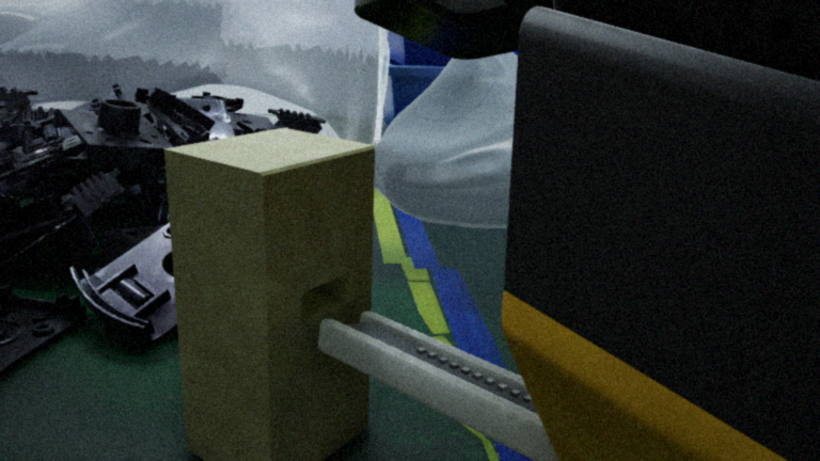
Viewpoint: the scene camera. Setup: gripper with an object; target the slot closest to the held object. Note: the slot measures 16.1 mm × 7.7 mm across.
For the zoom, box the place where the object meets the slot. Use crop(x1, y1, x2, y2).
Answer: crop(170, 81, 550, 461)
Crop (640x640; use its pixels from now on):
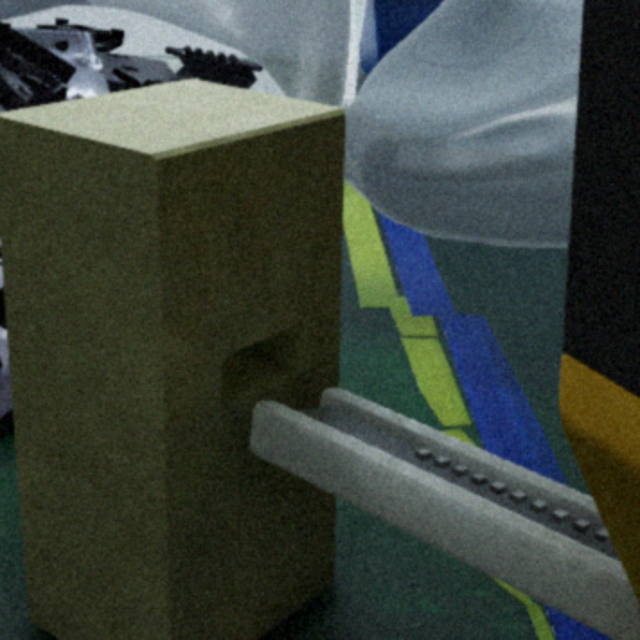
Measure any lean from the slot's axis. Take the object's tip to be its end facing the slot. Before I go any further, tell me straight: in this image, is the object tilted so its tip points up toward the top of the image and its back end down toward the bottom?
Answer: Yes
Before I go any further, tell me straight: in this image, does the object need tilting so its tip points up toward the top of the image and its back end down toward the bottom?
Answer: No
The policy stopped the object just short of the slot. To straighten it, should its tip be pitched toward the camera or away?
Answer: Its tip should be pitched toward the camera.
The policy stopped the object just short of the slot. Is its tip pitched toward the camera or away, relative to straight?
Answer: Its tip is pitched away from the camera.
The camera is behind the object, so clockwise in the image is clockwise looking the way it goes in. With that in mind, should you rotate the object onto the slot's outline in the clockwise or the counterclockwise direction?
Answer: Rotate it in the counterclockwise direction.
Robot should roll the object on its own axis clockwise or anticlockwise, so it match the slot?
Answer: anticlockwise
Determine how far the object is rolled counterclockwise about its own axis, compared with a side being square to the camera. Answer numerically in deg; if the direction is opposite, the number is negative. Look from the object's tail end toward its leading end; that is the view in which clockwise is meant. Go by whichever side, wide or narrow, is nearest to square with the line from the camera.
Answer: +26
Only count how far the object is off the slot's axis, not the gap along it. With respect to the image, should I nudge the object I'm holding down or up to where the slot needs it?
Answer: up
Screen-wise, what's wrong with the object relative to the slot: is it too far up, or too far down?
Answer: It's too far down on the screen.
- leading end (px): (291, 416)
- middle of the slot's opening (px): (264, 365)
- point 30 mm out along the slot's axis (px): (455, 434)
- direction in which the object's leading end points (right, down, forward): [-0.74, -0.23, 0.63]
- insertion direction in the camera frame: [-0.82, -0.22, 0.54]
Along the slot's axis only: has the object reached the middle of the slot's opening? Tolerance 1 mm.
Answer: no
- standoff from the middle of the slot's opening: 6.4 mm
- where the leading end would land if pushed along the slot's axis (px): (254, 402)
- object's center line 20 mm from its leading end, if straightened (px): (419, 465)
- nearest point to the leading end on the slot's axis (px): (301, 379)
